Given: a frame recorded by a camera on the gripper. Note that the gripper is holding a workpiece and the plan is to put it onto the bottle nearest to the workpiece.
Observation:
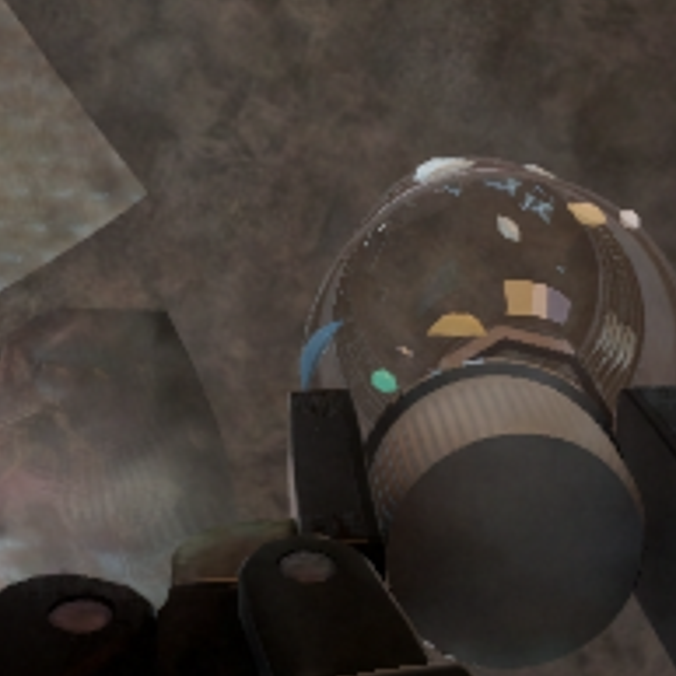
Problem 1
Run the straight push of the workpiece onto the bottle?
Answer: No. Tilt the workpiece's rear end 8.1° to the left and 12.2° toward the top of the picture, pivoting on its leading end. Shift the workpiece 5.0 mm to the right and 1.1 mm toward the top of the picture. Then slide it straight on.
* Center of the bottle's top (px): (519, 431)
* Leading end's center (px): (487, 484)
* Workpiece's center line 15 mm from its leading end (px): (513, 550)
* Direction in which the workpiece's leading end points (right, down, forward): [-0.05, -0.23, 0.97]
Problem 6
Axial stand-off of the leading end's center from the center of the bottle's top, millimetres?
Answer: Can't tell exactly from nearly end-on: probably 9 to 29 mm. A side view would settle it.
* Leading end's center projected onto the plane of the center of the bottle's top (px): (479, 438)
